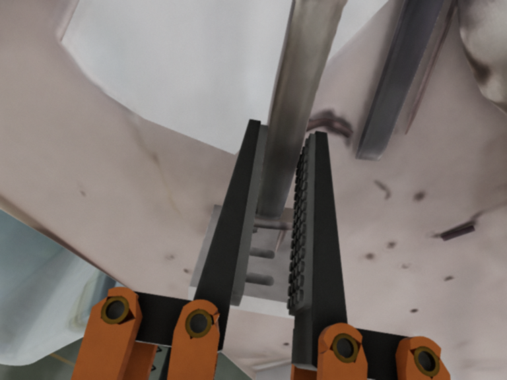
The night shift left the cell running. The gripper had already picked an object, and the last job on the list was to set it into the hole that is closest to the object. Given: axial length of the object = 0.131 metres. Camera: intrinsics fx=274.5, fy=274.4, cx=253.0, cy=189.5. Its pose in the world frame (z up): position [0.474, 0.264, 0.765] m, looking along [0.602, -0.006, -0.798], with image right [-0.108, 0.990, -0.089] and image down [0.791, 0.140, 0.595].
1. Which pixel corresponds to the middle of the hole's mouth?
(250, 251)

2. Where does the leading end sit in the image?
(256, 248)

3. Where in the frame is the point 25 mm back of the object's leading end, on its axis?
(262, 222)

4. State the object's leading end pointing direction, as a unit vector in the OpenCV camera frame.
[-0.13, 0.72, 0.68]

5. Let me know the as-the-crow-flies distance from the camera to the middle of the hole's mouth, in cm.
17.1 cm

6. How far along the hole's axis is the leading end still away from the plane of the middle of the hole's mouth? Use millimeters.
3 mm

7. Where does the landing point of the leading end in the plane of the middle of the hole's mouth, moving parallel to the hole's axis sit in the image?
(255, 252)

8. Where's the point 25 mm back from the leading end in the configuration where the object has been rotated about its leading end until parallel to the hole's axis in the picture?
(263, 218)

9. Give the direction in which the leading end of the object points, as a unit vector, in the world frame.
[0.99, -0.03, -0.10]

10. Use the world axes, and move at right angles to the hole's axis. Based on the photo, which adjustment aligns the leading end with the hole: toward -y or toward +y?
-y

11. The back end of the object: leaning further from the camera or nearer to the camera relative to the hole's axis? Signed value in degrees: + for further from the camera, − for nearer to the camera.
-6

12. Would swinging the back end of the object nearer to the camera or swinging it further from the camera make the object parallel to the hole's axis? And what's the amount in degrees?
6 degrees further

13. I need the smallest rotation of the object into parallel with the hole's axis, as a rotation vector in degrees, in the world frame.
[0, -6, -1]

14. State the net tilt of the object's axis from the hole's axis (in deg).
6
